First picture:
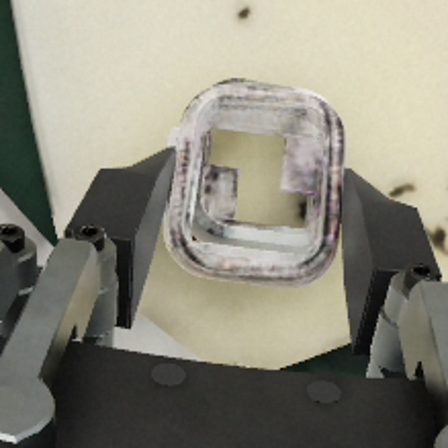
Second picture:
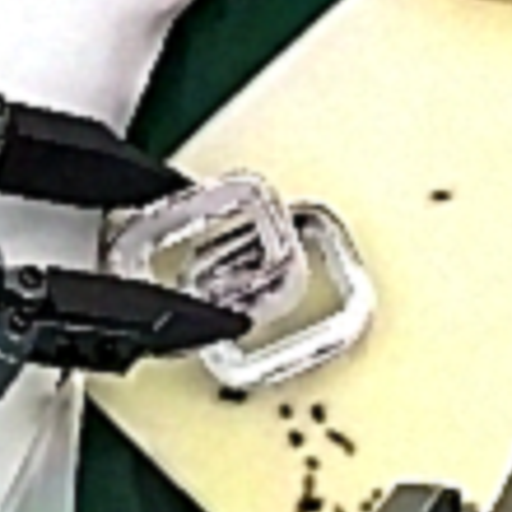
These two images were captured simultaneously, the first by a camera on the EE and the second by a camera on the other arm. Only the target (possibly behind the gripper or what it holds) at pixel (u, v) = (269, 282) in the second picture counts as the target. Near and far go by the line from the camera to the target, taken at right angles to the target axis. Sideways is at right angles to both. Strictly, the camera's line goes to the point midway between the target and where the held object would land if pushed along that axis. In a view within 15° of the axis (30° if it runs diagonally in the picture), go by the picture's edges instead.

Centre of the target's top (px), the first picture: [265, 159]
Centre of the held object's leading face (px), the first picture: [255, 190]
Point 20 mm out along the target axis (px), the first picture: [281, 133]
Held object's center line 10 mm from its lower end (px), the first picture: [258, 178]
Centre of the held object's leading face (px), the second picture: [212, 273]
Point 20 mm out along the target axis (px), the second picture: [249, 248]
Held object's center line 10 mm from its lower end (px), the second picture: [198, 253]
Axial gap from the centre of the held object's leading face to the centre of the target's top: 10.0 mm
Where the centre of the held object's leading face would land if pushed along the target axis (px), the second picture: [223, 290]
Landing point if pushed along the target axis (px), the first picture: [249, 200]
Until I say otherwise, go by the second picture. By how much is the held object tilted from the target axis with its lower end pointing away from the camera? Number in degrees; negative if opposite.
-7
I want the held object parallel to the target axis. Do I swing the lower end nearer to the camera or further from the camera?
Further
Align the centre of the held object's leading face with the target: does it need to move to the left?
No
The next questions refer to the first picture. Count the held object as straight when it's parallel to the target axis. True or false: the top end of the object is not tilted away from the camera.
True
